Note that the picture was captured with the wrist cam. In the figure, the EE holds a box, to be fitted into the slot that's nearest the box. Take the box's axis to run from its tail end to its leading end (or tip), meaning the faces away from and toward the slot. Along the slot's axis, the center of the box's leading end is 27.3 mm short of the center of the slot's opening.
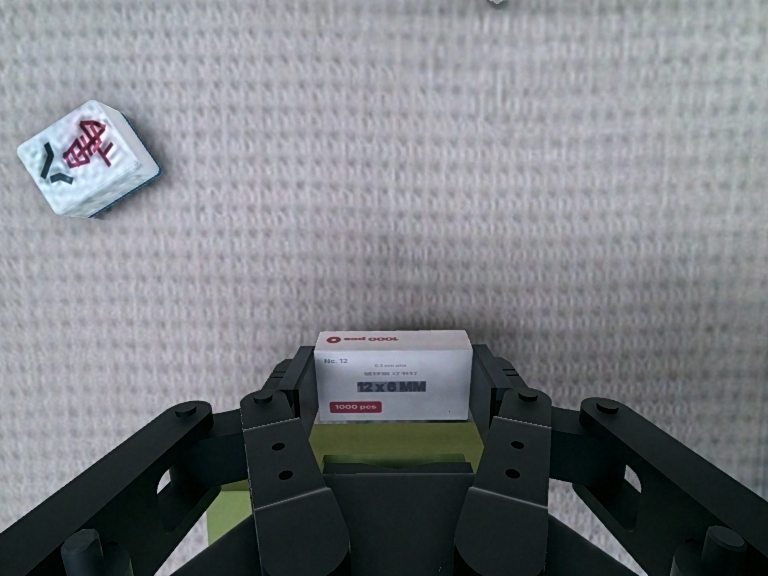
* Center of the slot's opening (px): (393, 466)
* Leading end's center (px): (393, 407)
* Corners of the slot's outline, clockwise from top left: (324, 454), (463, 453), (473, 480), (315, 481)
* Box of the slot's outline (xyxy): [315, 453, 473, 481]
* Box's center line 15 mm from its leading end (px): (393, 375)
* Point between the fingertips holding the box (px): (393, 371)
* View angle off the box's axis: 52°
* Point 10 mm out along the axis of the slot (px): (393, 443)
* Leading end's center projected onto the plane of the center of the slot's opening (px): (394, 474)
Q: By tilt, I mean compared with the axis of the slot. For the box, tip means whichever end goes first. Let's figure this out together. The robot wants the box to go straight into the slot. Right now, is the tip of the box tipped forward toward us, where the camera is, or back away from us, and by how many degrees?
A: Back away from us, 15 degrees.
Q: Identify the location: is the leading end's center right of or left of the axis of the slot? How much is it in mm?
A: 0 mm
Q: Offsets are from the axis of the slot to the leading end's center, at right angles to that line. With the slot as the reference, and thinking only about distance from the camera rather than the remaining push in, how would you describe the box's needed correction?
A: Further from the camera
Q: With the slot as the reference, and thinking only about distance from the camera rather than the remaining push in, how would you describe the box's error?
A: Closer to the camera than the target
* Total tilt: 15°
